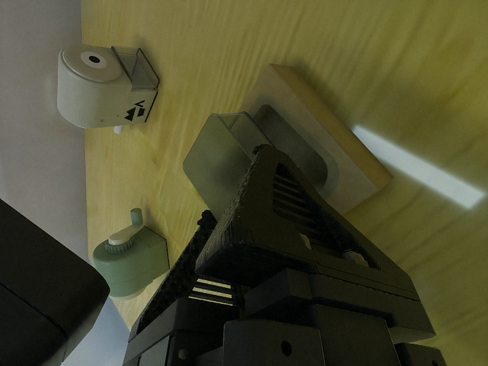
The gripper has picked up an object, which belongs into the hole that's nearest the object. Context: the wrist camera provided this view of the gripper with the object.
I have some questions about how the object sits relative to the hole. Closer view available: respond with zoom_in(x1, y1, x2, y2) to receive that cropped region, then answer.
zoom_in(170, 70, 380, 280)
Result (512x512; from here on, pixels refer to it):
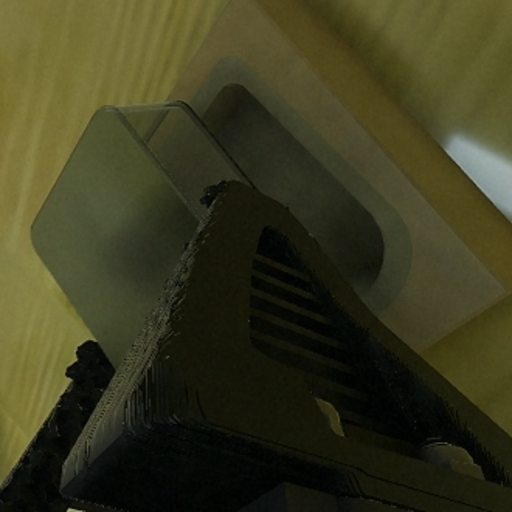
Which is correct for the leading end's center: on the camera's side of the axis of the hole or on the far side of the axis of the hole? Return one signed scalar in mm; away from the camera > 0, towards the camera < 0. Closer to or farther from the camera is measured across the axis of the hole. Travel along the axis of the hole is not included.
7.7
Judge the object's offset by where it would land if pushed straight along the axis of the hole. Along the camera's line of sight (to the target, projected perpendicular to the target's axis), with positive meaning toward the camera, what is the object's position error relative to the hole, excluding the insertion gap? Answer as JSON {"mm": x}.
{"mm": -7.7}
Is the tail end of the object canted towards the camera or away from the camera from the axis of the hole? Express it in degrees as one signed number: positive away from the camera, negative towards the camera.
-1
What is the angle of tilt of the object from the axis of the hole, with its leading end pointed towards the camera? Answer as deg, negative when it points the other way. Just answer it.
-1
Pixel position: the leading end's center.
[197, 248]
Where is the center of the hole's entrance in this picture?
[249, 231]
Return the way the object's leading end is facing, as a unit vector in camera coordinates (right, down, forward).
[0.64, -0.26, 0.72]
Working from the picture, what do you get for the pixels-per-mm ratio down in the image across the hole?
3.9
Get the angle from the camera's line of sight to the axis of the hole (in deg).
38°
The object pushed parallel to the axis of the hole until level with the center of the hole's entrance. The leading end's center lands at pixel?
[227, 238]
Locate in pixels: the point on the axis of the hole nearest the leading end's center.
[220, 242]
